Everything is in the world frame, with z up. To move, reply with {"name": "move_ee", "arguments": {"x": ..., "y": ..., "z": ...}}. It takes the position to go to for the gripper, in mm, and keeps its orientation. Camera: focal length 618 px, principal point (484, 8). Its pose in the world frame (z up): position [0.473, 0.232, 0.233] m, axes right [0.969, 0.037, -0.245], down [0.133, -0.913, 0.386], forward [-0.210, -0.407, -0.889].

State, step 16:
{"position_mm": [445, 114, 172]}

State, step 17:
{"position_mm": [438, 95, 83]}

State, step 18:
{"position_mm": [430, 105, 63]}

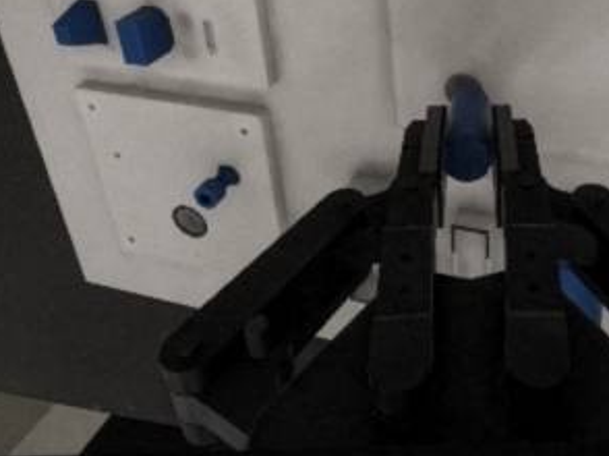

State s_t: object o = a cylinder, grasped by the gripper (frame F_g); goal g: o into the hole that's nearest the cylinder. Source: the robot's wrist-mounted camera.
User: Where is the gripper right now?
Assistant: [430, 105, 63]
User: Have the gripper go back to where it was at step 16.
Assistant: {"name": "move_ee", "arguments": {"x": 445, "y": 114, "z": 172}}
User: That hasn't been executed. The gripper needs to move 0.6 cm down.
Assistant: {"name": "move_ee", "arguments": {"x": 430, "y": 105, "z": 57}}
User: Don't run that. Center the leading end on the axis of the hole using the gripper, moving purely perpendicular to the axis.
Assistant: {"name": "move_ee", "arguments": {"x": 424, "y": 105, "z": 63}}
